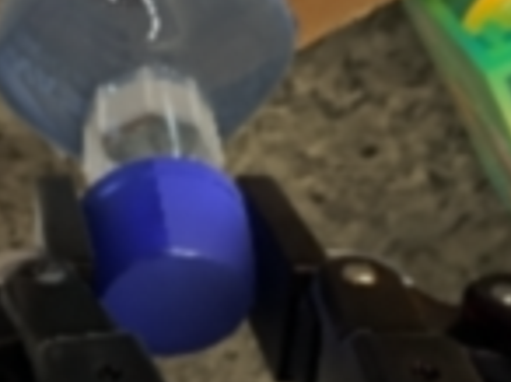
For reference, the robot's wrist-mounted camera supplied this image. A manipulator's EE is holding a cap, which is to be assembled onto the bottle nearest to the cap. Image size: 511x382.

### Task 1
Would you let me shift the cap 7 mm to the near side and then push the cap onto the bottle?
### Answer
Not yet. Swing the cap's back end 4 deg left and 9 deg to the near side, pivoting on its leading end. Then make that move, and slide it straight on.
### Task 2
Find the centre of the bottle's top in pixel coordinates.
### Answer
(152, 167)
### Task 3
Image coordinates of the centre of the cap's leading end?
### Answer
(156, 219)
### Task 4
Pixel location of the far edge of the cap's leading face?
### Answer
(161, 278)
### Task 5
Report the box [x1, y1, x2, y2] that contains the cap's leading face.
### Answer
[71, 153, 242, 278]
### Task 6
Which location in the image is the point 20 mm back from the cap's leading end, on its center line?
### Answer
(173, 301)
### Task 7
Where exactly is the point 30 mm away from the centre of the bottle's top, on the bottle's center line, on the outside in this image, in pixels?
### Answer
(163, 267)
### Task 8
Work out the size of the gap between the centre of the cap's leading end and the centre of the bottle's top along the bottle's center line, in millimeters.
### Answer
7 mm
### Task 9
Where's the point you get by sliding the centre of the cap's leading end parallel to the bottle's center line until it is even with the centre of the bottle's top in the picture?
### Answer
(154, 200)
